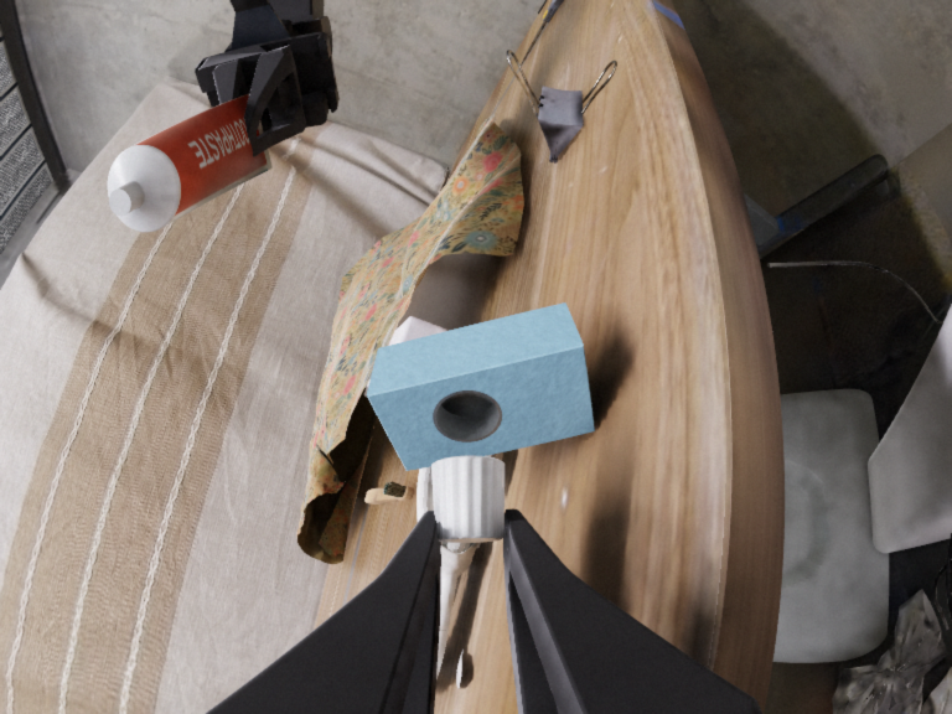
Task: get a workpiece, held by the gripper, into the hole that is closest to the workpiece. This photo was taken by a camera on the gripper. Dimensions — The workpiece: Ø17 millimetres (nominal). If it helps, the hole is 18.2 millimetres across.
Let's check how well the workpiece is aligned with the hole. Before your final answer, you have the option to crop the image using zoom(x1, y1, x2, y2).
zoom(280, 320, 570, 610)
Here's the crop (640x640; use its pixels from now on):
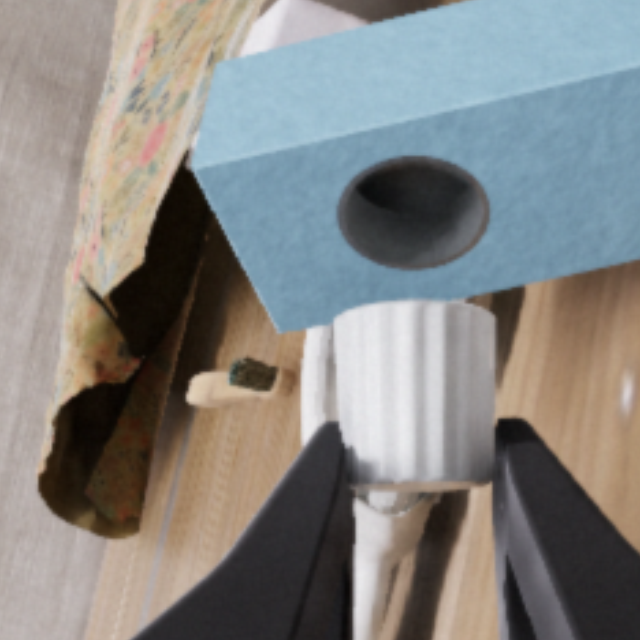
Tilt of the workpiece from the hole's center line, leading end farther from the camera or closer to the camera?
Closer
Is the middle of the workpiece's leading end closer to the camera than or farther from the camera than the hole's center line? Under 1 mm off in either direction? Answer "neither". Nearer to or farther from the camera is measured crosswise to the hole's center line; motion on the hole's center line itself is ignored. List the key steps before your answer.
Leading end at [414, 318], hole at [413, 215]
Gap along the axis ≈ 27.4 mm
Pushed straight in, it lands at [409, 157]
Its miss has a component of 57.8 px closer to the camera
Scale that way ≈ 5.93 px/mm
Offset = 57.8 / 5.93 = 9.7 mm
Answer: Closer
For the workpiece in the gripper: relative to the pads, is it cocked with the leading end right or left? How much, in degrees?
0°
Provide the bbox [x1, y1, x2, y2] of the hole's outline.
[344, 161, 482, 265]
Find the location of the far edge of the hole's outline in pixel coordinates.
[415, 265]
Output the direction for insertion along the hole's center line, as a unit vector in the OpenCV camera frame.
[-0.04, -0.56, 0.83]
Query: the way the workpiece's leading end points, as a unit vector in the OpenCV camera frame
[-0.03, -0.89, 0.45]
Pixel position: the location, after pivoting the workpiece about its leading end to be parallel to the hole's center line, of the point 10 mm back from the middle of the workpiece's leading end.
[417, 392]
